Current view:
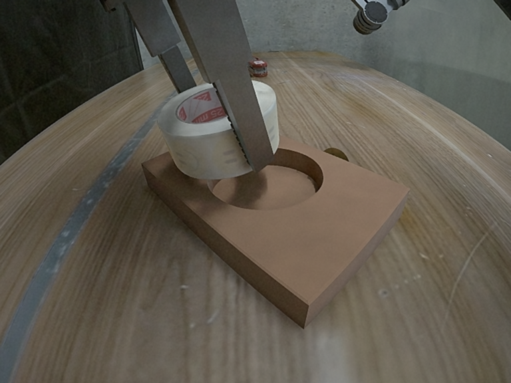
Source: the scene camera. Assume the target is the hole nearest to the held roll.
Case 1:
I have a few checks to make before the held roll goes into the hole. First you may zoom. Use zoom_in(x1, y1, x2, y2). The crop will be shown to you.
zoom_in(90, 0, 380, 290)
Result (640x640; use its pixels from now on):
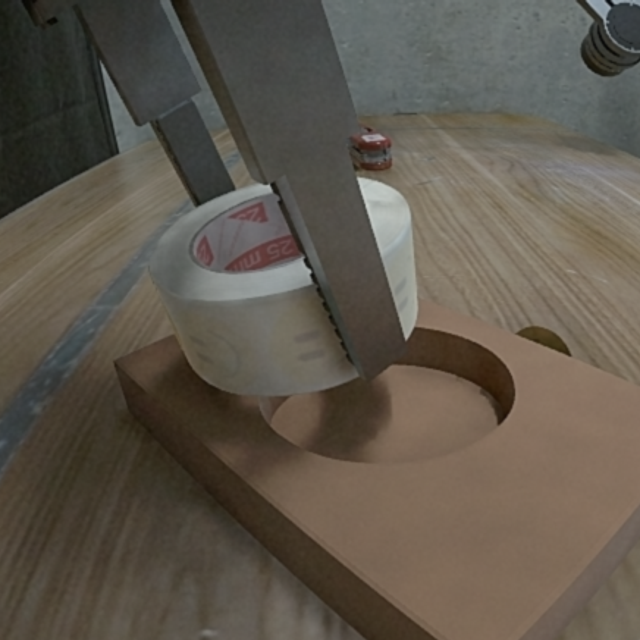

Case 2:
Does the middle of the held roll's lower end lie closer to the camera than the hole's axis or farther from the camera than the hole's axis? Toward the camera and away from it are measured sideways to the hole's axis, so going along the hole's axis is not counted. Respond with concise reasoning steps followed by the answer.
Leading end at [298, 317], hole at [386, 381]
Gap along the axis ≈ 16.1 mm
Pushed straight in, it lands at [304, 367]
Its miss has a component of 21.7 px farther from the camera
Scale that way ≈ 1.79 px/mm
Offset = 21.7 / 1.79 = 12.1 mm
Answer: Farther

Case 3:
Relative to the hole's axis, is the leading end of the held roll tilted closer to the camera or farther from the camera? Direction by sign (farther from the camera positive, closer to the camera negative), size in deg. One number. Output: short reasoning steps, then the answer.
If it were straight, the held roll would be seen about 65° from end-on
It's seen about 55° from end-on
Its rear end leans 65 - 55 = 10° closer to the camera, so its leading end points farther from the camera
Answer: 10

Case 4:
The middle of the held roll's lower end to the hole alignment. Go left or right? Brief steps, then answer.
Leading end at [298, 317], hole at [386, 381]
Gap along the axis ≈ 16.1 mm
Pushed straight in, it lands at [304, 367]
Its miss has a component of 80.1 px left
Scale that way ≈ 3.51 px/mm
Offset = 80.1 / 3.51 = 22.8 mm
Answer: Right

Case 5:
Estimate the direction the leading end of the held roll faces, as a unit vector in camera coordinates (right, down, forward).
[0.13, 0.68, 0.72]
